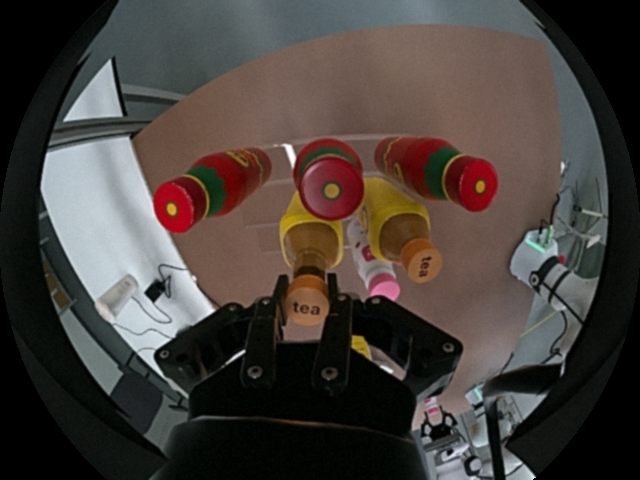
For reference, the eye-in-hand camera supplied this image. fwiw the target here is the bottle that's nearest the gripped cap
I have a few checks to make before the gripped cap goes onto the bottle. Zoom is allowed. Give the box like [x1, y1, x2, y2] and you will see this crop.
[250, 250, 350, 350]
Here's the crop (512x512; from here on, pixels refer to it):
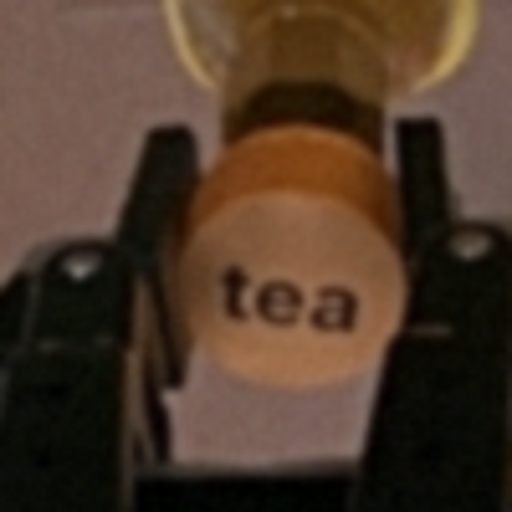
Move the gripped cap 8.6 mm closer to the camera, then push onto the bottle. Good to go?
No. Tilt the gripped cap's back end 9.6° farther from the camera, pivoting on its leading end. Then make that move, and slide it straight on.
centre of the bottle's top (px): (303, 141)
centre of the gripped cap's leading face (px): (300, 218)
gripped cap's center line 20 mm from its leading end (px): (291, 293)
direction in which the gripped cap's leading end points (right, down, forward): [0.01, -0.28, 0.96]
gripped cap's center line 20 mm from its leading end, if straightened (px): (293, 313)
